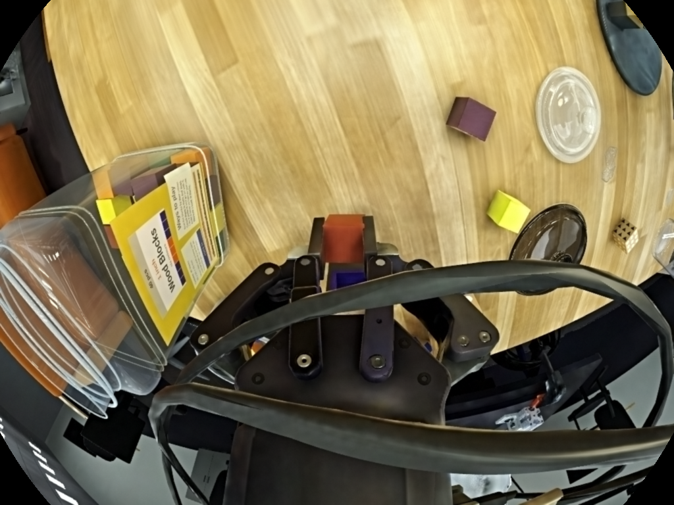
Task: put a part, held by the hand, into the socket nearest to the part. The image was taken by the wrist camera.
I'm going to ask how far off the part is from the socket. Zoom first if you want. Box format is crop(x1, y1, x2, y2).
crop(270, 200, 410, 340)
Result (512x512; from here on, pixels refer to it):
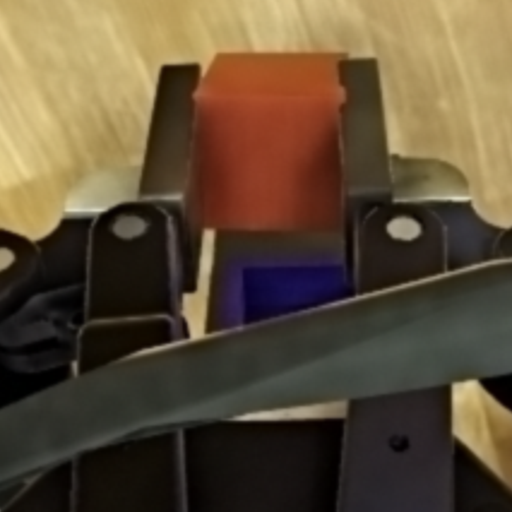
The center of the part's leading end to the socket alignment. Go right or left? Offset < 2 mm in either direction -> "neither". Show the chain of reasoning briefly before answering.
Leading end at [279, 201], socket at [313, 310]
Gap along the axis ≈ 26.1 mm
Pushed straight in, it lands at [284, 309]
Its miss has a component of 29.3 px left
Scale that way ≈ 4.97 px/mm
Offset = 29.3 / 4.97 = 5.9 mm
So: Right
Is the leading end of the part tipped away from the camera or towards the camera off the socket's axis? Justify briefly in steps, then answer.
If it were straight, the part would be seen about 57° from end-on
It's seen about 65° from end-on
Its tail end leans 65 - 57 = 8° away from the camera, so its leading end points towards the camera
So: Towards
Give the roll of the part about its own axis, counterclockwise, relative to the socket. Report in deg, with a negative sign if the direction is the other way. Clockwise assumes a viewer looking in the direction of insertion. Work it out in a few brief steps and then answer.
Across its leading end, its midline runs from [212, 199] to [348, 202]
Matched to the socket, that would run from [211, 202] to [348, 199]
So it's rolled about 5° clockwise
So: -5
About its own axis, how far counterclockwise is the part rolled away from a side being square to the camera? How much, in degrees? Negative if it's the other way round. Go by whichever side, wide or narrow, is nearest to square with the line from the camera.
-6
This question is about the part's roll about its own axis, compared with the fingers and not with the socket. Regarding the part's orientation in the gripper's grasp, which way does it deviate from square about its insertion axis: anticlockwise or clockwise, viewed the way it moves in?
Clockwise
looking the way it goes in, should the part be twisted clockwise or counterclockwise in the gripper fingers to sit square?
counterclockwise
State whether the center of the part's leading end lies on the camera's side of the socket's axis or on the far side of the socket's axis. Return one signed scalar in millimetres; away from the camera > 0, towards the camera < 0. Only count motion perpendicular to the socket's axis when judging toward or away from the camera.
0.8
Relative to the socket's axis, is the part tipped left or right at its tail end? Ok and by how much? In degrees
0 degrees
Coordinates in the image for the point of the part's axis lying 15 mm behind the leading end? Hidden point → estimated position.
[277, 125]
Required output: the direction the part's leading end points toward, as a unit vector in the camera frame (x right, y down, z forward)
[0.04, 0.91, 0.41]
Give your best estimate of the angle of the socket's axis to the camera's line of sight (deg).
50
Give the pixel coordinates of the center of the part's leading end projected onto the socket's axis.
[311, 202]
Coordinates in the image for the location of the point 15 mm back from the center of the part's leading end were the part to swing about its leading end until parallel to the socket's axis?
[276, 130]
